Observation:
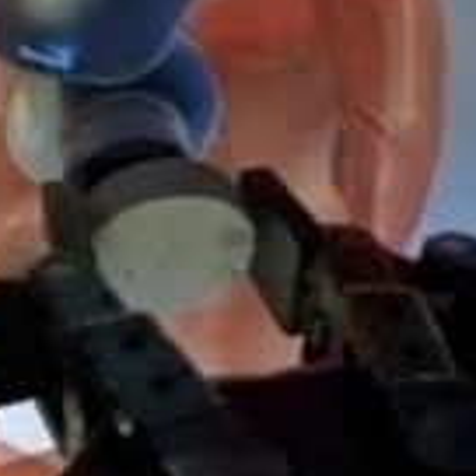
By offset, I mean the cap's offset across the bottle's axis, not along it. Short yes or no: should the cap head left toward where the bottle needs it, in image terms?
Yes

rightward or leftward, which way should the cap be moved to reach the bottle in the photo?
leftward

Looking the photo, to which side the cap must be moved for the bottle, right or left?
Left

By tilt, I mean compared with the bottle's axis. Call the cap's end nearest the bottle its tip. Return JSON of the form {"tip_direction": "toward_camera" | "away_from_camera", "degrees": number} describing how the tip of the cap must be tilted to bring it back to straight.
{"tip_direction": "toward_camera", "degrees": 5}

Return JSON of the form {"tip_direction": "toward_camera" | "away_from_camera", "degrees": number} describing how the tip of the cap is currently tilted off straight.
{"tip_direction": "away_from_camera", "degrees": 5}

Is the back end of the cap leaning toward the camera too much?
Yes
